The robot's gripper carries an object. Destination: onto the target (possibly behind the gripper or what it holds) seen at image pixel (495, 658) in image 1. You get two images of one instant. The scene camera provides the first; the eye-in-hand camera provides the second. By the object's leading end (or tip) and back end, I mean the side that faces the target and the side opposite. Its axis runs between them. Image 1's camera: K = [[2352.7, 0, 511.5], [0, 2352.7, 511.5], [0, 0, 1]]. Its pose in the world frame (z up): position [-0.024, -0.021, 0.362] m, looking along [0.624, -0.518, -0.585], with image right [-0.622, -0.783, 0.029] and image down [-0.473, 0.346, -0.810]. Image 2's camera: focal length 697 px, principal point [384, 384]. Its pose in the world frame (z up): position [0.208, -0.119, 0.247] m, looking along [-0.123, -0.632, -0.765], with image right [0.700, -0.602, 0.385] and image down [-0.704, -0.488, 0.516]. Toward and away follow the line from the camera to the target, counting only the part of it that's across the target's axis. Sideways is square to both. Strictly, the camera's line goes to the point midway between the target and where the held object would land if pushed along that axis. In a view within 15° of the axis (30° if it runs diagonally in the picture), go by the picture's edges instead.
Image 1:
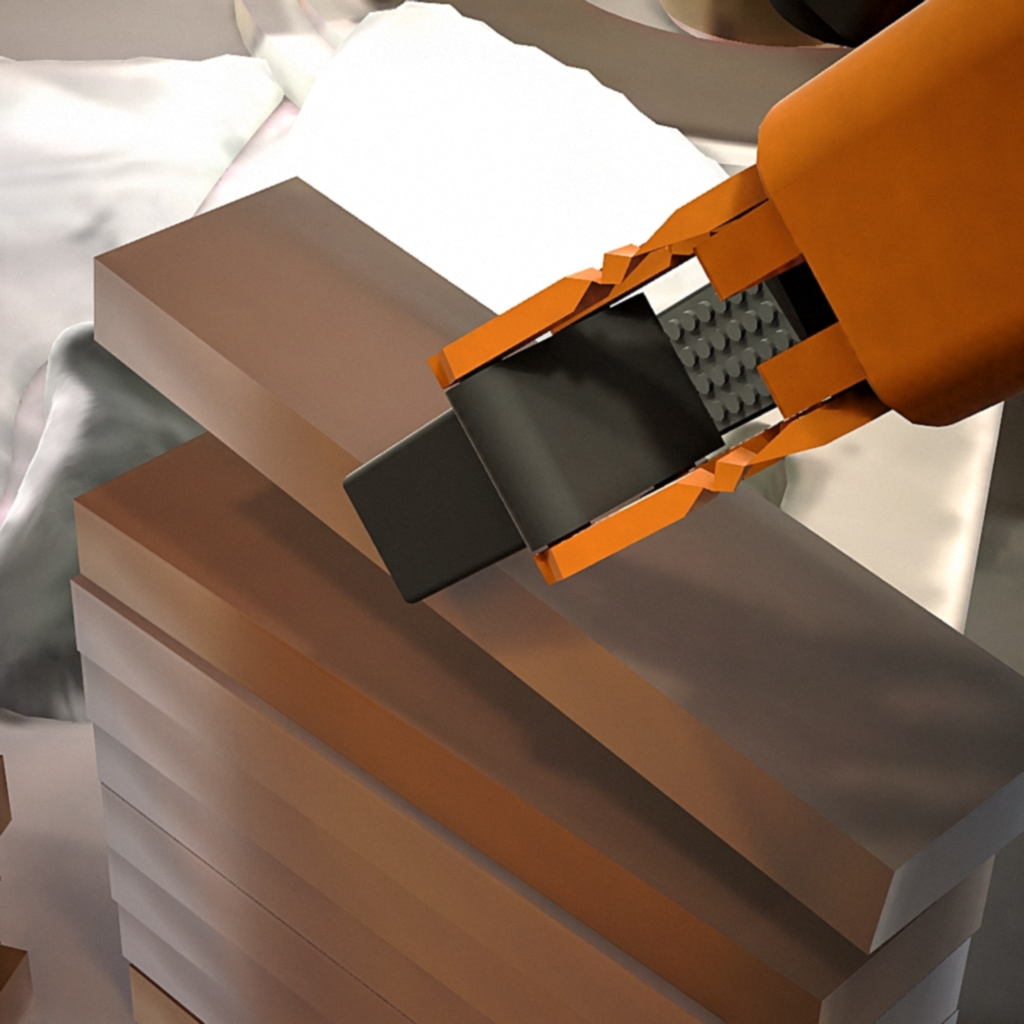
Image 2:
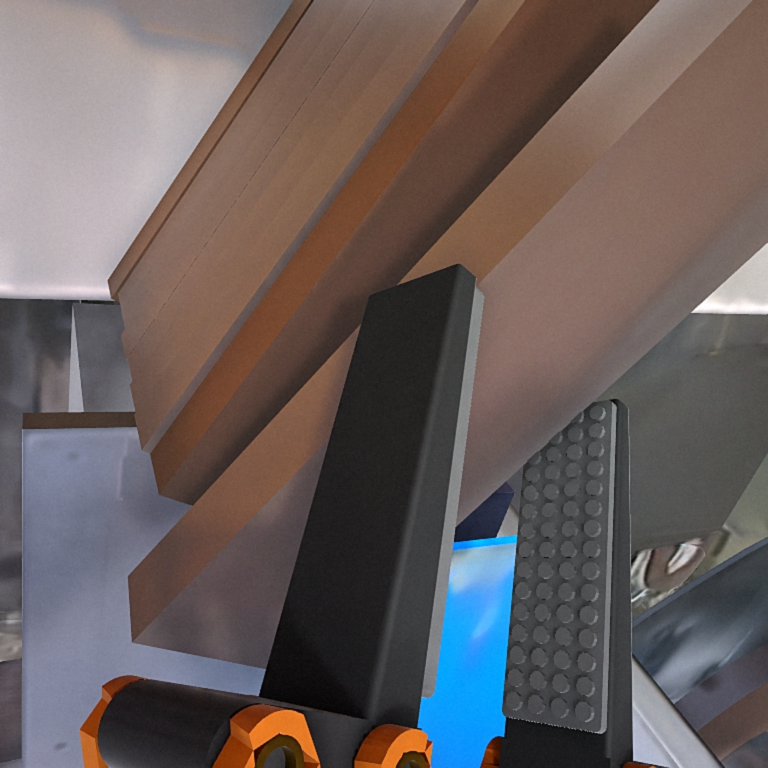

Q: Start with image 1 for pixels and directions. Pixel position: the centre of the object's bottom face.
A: [536, 552]
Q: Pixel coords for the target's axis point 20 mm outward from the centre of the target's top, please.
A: [498, 566]
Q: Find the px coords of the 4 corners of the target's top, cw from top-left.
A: [70, 499], [255, 405], [1000, 848], [822, 1003]
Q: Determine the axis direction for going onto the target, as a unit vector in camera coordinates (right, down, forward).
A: [-0.03, 0.81, 0.59]
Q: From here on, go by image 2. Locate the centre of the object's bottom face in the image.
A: [457, 347]
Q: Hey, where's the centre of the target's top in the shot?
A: [435, 259]
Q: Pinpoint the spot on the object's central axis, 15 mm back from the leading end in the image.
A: [488, 389]
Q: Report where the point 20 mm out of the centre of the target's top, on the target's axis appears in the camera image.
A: [474, 293]
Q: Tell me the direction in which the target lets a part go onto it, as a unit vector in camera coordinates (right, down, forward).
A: [-0.38, -0.52, 0.77]
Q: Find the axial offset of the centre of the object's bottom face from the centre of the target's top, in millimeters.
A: 29.8 mm
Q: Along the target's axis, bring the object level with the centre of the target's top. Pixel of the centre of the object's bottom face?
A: [401, 289]
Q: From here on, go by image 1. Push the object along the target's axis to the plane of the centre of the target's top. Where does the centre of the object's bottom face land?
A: [530, 694]
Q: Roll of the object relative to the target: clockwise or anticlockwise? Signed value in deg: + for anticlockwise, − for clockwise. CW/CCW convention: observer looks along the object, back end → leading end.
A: -2
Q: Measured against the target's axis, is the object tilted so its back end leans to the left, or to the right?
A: right
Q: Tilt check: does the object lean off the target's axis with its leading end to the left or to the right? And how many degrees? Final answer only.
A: left, 5°
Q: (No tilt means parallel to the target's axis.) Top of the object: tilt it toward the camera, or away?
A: Away
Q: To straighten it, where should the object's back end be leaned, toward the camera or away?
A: It should be leaned away from the camera.
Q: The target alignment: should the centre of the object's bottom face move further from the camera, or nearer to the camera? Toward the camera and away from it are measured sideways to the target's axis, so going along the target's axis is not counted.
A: further
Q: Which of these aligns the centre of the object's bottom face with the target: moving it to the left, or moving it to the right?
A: left
